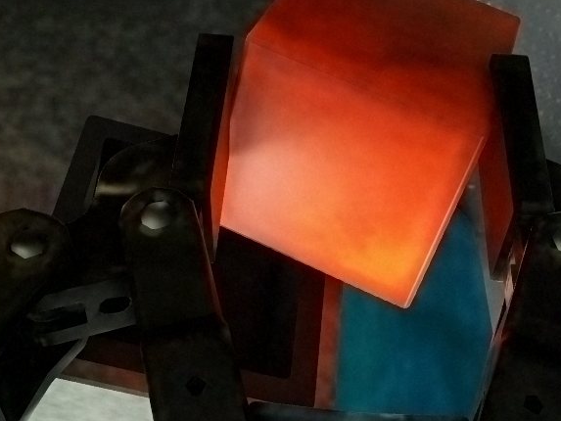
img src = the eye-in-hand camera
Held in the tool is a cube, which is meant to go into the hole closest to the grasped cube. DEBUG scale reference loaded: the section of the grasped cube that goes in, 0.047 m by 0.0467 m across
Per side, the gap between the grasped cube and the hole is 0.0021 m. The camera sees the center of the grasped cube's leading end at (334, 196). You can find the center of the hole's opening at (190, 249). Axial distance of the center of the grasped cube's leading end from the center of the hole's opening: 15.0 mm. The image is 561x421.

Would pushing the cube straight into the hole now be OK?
No. Swing the cube's tail end 4° right and 7° towards the camera, pivoting on its leading end. Roll it 16° counterclockwise, as seen from its tail end. Move the cube 2.49 cm left and 1.75 cm towards the camera. Then guide it straight in.

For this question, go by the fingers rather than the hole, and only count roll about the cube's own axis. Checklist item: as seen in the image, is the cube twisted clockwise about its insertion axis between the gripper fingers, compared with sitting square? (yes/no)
Yes

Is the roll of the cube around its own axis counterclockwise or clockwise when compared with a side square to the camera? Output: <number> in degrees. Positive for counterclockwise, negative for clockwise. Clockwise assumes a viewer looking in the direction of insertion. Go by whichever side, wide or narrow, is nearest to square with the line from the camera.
-4

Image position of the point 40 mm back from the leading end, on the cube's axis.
(387, 55)

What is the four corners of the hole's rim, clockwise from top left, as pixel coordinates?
(106, 136), (310, 189), (289, 380), (41, 324)

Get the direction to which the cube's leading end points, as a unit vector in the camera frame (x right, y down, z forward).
[-0.26, 0.79, 0.56]

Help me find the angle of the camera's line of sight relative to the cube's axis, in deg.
49°

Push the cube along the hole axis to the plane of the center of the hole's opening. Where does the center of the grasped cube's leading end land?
(315, 234)
